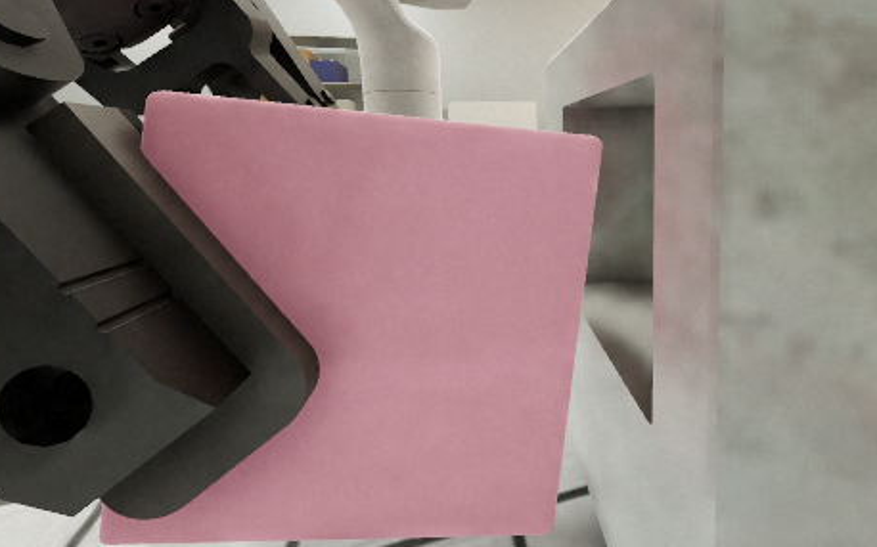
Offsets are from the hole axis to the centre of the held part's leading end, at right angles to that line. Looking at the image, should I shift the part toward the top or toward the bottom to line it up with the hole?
Shift it toward the top of the image.
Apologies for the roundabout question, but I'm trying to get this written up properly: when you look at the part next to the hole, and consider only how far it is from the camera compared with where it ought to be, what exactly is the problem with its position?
It's too close to the camera
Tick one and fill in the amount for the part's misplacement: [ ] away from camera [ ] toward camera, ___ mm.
Toward camera, 5.2 mm
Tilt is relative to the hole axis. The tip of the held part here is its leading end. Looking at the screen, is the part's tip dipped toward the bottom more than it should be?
Yes
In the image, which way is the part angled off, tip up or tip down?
Tip down
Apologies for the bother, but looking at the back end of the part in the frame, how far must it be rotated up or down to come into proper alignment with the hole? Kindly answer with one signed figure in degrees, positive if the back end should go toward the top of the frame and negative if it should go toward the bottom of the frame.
-9°
